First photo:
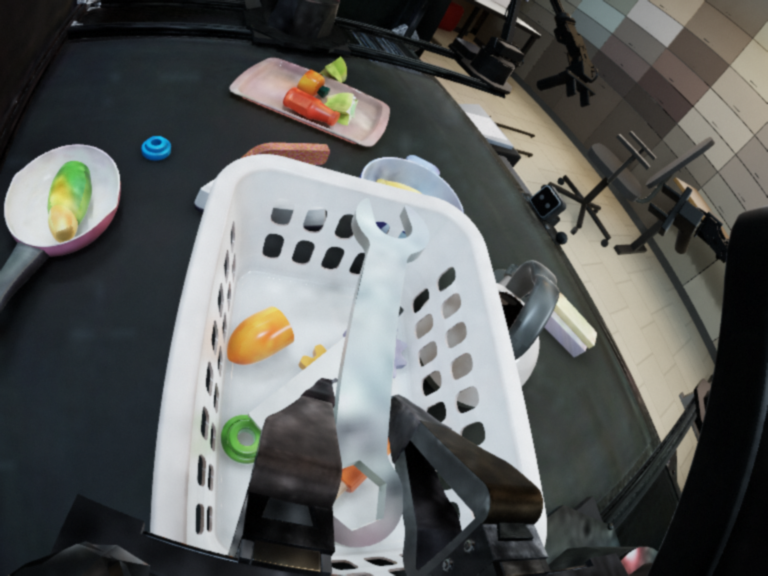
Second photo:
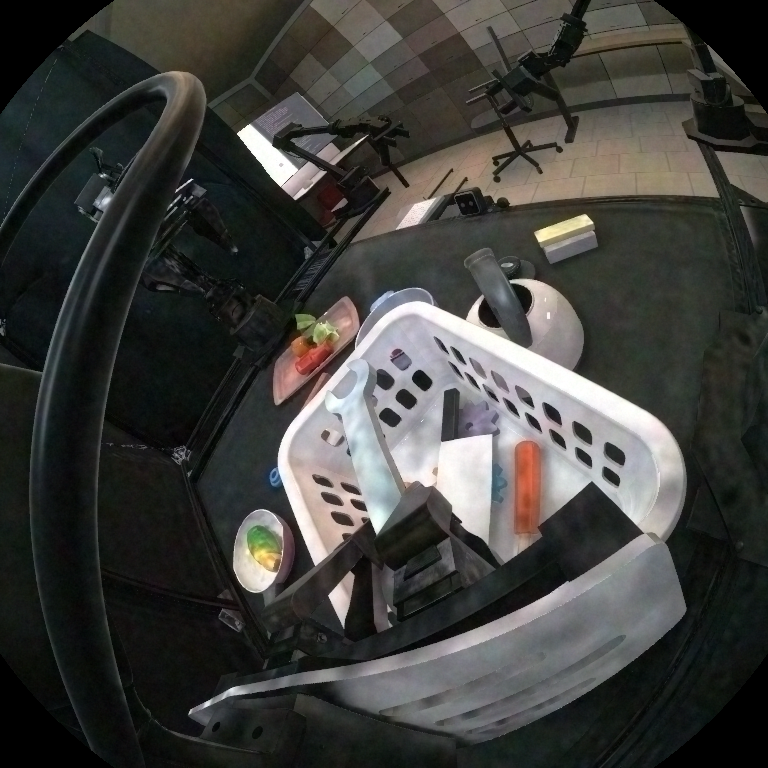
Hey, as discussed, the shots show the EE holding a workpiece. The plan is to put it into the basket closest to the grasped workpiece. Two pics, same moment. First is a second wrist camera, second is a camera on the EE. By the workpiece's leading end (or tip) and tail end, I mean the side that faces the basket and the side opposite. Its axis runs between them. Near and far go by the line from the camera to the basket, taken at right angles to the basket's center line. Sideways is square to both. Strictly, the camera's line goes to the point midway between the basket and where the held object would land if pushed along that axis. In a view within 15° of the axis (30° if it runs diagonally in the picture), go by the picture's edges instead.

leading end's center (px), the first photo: (377, 337)
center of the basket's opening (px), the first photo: (372, 353)
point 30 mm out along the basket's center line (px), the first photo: (396, 328)
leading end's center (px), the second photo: (383, 460)
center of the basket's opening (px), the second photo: (411, 462)
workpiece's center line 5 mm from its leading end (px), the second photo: (377, 457)
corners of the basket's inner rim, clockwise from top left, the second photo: (403, 308), (677, 465), (416, 711), (283, 447)
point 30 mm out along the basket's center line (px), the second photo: (382, 444)
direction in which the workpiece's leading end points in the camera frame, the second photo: [0.65, 0.49, 0.58]
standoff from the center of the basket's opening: 24.0 mm
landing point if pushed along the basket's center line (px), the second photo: (406, 473)
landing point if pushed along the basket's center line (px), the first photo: (359, 357)

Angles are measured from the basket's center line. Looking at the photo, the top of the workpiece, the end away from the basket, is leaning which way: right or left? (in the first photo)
left

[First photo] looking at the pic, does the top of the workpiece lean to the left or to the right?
left

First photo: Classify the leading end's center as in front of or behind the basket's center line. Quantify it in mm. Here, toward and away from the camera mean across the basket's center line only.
in front, 7.3 mm

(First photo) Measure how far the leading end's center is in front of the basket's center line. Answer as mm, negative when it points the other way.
7.3

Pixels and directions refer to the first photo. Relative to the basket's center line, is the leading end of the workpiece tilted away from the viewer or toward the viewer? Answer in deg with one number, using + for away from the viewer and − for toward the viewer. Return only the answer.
-1

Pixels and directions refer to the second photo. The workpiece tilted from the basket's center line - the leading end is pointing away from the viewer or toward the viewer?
toward
